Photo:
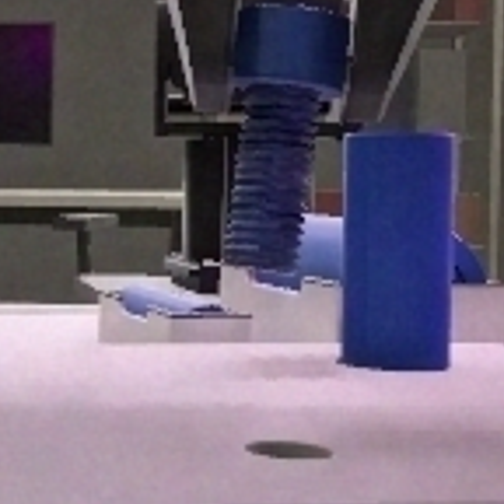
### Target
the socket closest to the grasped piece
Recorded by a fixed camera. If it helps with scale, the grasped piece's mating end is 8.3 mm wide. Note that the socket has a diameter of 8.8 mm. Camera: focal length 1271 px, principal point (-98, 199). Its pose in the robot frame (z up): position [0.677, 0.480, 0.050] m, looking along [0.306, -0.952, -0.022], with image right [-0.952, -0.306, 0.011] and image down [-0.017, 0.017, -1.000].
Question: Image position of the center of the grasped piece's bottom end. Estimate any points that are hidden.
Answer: (259, 269)
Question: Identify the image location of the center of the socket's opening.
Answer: (289, 449)
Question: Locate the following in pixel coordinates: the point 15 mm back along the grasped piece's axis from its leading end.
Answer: (280, 135)
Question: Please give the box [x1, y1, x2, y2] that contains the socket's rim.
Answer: [246, 440, 333, 459]
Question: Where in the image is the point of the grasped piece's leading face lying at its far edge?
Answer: (259, 270)
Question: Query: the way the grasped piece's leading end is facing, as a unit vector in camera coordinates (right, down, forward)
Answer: [-0.16, 0.99, -0.04]
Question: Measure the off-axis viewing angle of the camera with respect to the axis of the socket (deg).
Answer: 78.3
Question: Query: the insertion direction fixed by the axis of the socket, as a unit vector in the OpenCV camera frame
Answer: [-0.01, 1.00, 0.02]
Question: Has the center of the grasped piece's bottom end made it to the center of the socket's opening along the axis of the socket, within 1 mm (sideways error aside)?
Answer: No
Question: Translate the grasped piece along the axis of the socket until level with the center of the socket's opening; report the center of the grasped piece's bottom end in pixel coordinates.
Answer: (256, 441)
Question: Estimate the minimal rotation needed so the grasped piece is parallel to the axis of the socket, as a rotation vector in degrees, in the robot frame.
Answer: [-6, 7, 0]
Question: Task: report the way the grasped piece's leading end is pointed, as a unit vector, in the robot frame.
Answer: [0.12, 0.10, -0.99]
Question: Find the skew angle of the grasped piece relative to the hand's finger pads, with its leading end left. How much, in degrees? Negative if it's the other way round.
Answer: +3.1
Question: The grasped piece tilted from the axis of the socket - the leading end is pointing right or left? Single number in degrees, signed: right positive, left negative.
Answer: -7.3
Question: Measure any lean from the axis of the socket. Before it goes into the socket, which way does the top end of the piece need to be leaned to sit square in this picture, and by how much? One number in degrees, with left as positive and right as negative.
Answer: 7.3°
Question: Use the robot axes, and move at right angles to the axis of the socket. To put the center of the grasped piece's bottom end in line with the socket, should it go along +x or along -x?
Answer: -x
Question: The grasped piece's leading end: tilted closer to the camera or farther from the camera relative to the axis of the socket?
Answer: Closer
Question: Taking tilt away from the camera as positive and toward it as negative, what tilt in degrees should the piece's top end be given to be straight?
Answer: -5.9°
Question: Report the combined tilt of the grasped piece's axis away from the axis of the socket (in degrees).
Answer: 9.4
